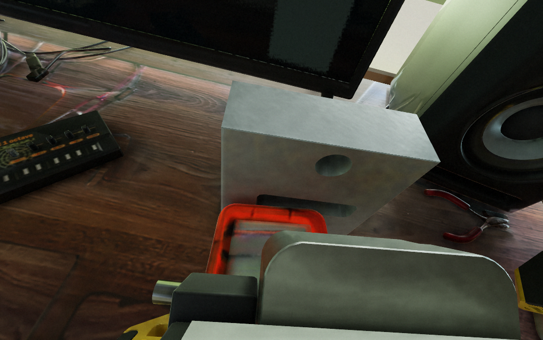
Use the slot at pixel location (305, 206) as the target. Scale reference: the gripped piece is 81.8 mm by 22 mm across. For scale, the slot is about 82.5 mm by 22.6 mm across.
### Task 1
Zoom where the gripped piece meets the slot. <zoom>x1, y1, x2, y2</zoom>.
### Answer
<zoom>120, 10, 450, 340</zoom>
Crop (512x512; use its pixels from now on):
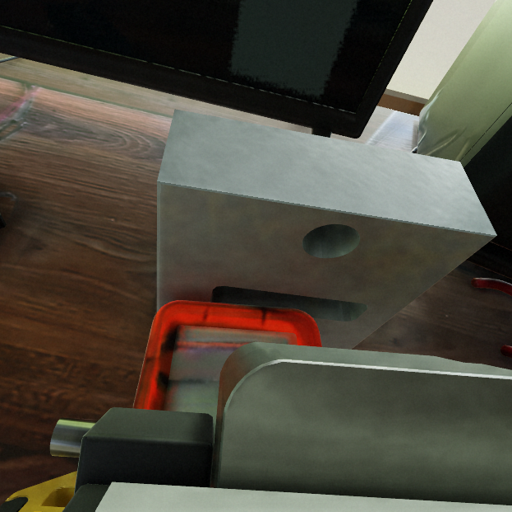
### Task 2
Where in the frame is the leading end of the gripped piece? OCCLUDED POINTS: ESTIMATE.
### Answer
(236, 313)
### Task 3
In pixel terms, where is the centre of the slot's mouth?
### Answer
(288, 304)
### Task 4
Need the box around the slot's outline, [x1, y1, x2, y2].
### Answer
[208, 284, 371, 322]
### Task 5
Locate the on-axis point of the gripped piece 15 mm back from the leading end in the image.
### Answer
(235, 337)
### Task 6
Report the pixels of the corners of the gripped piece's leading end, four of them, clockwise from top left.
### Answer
(171, 296), (303, 306), (296, 328), (172, 319)
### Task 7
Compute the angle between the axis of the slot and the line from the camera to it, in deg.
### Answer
63°
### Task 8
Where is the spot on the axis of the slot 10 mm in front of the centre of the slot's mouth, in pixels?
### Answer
(289, 322)
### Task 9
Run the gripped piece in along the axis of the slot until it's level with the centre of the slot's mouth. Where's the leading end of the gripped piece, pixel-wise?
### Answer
(236, 304)
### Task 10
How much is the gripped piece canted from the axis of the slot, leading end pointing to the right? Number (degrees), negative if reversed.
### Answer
-2
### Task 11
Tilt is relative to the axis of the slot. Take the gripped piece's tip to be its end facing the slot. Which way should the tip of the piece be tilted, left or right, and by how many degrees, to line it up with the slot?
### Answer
Right, 2 degrees
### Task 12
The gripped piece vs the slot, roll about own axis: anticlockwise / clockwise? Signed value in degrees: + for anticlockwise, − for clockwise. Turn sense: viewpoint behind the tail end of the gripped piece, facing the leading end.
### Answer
6
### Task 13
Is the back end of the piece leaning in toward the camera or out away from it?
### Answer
toward
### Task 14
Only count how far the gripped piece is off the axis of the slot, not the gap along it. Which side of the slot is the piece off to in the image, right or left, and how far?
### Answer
Left, 27 mm
